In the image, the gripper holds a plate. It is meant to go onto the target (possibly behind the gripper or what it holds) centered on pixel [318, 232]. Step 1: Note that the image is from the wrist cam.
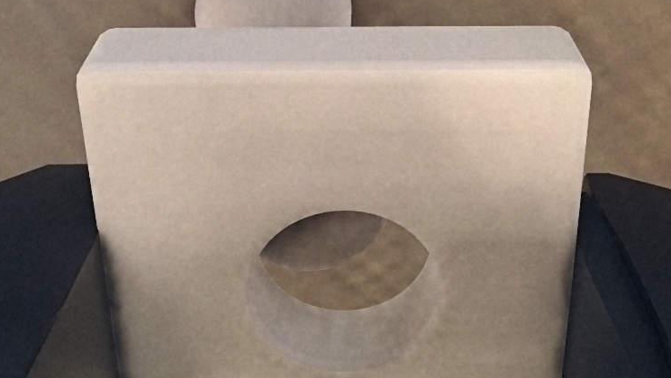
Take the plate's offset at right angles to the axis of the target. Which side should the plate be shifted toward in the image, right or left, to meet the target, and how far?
Left, 2.2 mm

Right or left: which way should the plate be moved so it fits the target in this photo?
left

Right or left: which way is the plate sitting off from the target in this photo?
right

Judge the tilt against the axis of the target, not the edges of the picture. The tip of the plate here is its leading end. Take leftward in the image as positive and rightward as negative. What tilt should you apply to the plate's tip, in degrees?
7°

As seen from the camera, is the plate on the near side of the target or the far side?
near

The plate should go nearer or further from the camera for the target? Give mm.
Further, 3.3 mm.

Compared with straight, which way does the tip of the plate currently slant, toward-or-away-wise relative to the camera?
Away from the camera

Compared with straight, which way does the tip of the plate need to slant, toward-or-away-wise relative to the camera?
Toward the camera
